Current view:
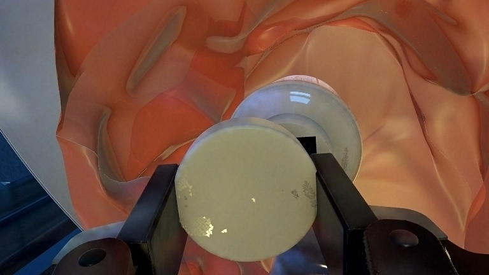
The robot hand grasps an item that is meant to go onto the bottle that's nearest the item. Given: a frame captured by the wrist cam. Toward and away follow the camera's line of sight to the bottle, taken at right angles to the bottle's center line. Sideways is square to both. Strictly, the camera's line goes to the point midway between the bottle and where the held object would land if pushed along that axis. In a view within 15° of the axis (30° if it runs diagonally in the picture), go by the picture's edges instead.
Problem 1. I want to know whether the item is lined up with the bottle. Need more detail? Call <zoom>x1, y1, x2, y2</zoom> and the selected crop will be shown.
<zoom>120, 35, 360, 275</zoom>
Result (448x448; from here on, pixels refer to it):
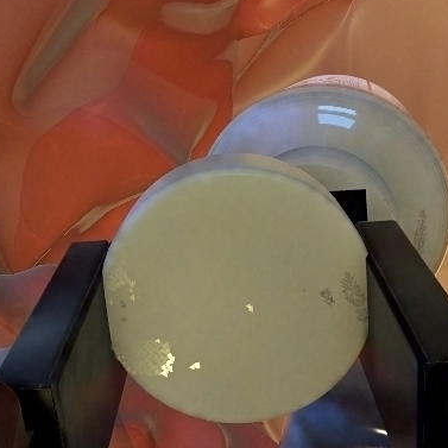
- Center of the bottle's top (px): (309, 249)
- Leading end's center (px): (236, 274)
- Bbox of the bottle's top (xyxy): [224, 163, 400, 329]
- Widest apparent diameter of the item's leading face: 246 px
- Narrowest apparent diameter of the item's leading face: 230 px
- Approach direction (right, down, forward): [0.21, -0.22, 0.95]
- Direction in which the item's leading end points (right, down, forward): [0.00, -0.23, 0.97]
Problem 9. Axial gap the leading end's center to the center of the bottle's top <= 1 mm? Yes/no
No
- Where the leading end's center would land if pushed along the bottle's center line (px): (253, 245)
